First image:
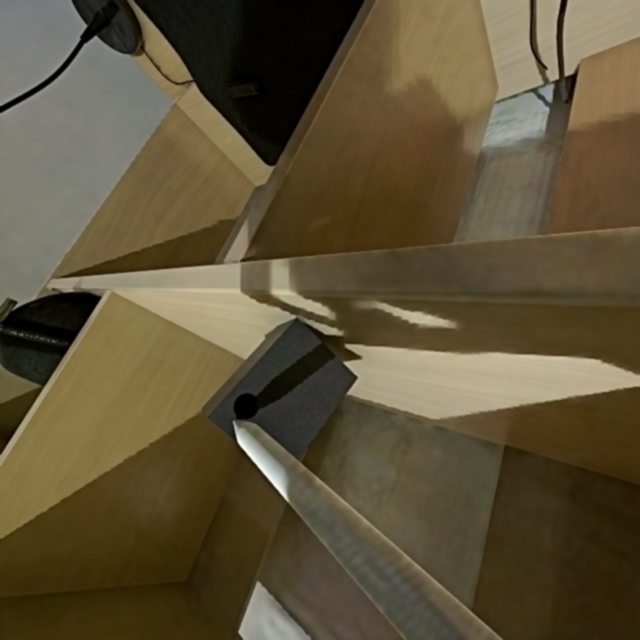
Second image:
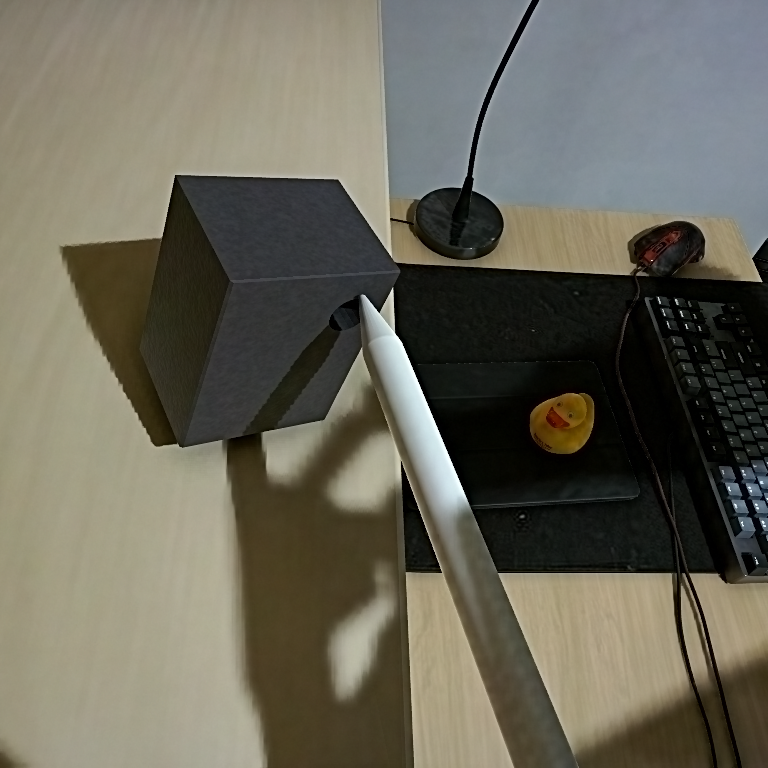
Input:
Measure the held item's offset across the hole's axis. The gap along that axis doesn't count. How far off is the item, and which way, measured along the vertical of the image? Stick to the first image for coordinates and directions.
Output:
5.5 mm toward the bottom

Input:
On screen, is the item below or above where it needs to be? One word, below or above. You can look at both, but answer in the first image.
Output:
below

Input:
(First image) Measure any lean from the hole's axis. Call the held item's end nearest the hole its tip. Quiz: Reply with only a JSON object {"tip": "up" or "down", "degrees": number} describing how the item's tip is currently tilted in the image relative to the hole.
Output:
{"tip": "up", "degrees": 9}

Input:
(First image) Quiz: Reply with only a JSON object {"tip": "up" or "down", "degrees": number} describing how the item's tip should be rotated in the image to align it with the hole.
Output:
{"tip": "down", "degrees": 9}

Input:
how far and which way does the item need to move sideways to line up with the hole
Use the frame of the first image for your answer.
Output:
4.6 mm right

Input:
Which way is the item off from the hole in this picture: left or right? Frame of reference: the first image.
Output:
left

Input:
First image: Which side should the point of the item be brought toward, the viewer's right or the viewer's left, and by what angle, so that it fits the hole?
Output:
The viewer's right, 8°

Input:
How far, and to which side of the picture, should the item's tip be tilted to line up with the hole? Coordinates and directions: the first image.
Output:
8° to the right

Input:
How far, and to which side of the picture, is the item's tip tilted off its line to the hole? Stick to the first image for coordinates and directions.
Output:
8° to the left
